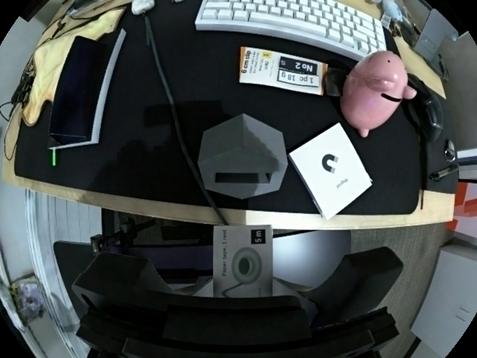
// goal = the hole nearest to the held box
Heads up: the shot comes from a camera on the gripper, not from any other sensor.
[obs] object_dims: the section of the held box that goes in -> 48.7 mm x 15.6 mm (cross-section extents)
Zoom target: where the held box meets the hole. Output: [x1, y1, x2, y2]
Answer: [140, 120, 320, 300]
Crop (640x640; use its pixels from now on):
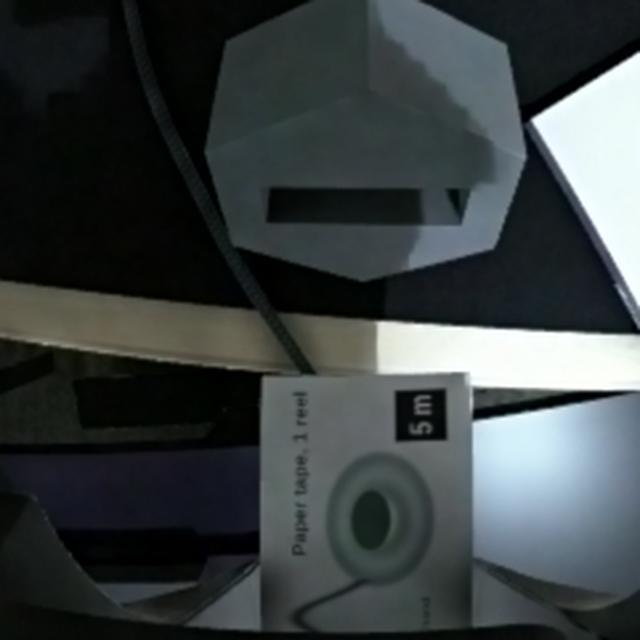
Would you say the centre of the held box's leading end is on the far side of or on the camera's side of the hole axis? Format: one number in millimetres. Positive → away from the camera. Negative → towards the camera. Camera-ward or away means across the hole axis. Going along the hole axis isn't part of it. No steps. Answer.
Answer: 19
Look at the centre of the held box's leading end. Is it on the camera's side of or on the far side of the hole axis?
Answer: Far side
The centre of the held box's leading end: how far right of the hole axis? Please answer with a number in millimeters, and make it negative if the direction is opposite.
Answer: 1
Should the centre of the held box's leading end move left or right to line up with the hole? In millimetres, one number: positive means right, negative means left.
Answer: -1
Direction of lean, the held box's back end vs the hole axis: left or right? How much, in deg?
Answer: Right, 1°
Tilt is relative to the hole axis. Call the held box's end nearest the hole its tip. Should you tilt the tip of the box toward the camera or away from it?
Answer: away
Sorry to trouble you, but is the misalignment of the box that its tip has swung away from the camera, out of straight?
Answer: No
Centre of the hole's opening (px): (364, 206)
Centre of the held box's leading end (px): (365, 376)
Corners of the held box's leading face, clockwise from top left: (260, 373), (470, 370), (462, 377), (270, 379)
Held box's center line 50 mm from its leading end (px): (367, 581)
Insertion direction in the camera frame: [0.02, -0.84, 0.54]
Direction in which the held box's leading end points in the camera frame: [0.00, -0.94, 0.34]
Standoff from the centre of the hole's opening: 37 mm
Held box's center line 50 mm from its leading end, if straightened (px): (363, 585)
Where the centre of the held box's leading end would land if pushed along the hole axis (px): (366, 245)
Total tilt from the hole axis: 13°
